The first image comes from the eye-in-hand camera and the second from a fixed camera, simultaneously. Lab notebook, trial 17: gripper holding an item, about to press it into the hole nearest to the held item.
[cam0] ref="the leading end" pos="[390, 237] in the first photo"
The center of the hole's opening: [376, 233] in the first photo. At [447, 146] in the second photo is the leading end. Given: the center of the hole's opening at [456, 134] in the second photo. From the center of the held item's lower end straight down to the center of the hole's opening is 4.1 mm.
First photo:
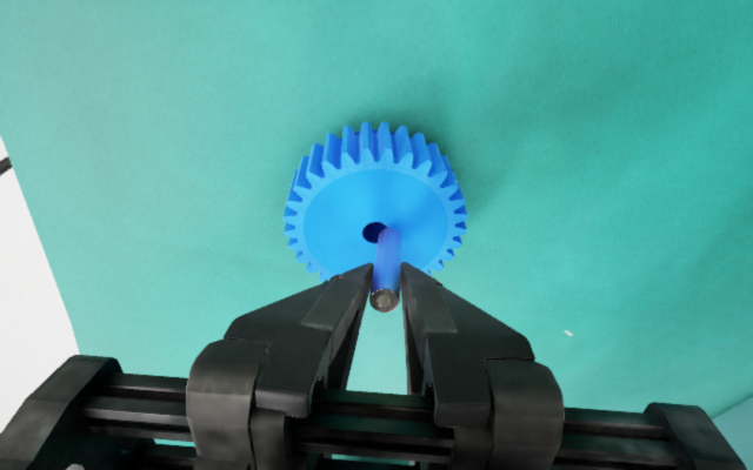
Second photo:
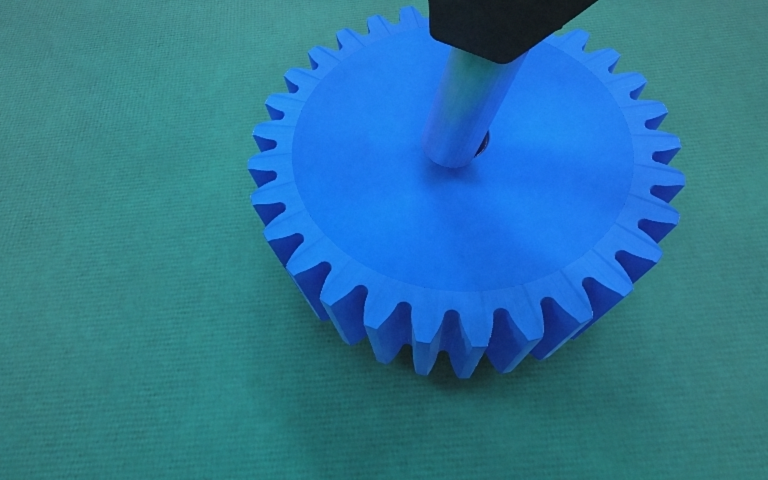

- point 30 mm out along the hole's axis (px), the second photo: [470, 16]

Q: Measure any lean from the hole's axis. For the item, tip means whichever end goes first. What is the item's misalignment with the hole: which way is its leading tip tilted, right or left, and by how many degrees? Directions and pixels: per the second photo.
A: Left, 13 degrees
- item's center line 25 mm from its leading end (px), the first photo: [387, 263]
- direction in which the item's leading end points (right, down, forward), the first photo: [0.08, -0.47, 0.88]

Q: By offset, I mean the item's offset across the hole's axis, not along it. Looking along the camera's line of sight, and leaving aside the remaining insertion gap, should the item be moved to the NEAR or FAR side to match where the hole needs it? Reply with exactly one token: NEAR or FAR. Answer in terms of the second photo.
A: FAR

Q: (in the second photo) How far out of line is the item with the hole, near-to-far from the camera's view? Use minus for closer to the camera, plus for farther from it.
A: -7.0 mm

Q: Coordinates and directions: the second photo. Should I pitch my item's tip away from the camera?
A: Yes.

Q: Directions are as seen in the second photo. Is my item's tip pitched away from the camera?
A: No.
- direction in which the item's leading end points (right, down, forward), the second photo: [-0.16, 0.48, 0.86]
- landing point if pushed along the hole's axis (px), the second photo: [446, 158]
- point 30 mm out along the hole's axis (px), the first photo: [378, 273]
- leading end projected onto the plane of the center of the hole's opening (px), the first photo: [389, 232]

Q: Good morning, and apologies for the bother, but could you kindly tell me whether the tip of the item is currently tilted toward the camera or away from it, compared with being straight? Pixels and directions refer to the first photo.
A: Away
